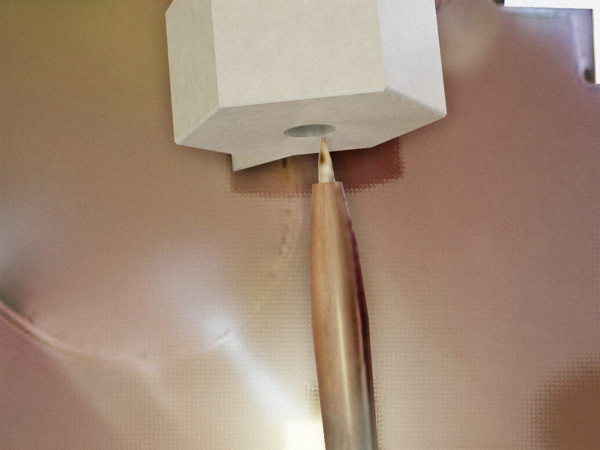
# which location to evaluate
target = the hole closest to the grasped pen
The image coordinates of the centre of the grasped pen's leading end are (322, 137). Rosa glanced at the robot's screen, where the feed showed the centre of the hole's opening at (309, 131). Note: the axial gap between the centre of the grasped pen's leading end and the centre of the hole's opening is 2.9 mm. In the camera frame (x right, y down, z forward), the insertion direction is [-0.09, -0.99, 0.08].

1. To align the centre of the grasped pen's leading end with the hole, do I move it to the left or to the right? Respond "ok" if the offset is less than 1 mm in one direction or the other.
Left
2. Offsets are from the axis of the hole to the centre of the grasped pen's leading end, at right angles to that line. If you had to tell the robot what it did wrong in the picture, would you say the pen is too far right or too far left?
I'd say it's too far right.
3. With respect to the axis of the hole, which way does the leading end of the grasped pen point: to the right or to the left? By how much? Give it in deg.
0°
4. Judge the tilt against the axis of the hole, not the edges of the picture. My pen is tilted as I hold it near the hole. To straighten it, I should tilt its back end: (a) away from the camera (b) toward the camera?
b
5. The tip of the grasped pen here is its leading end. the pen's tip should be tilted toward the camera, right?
no
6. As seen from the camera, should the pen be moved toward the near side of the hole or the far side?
far
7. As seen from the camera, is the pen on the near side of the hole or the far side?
near
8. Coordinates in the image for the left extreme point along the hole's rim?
(282, 133)
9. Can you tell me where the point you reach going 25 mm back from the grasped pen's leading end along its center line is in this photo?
(335, 273)
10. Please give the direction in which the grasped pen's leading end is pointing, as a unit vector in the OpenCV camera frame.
[-0.09, -1.00, 0.01]
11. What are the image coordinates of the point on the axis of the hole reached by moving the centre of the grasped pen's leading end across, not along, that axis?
(310, 145)
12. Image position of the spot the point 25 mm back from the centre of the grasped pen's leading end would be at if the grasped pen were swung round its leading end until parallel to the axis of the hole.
(335, 273)
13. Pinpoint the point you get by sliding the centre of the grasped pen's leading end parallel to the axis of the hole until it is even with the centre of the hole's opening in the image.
(321, 122)
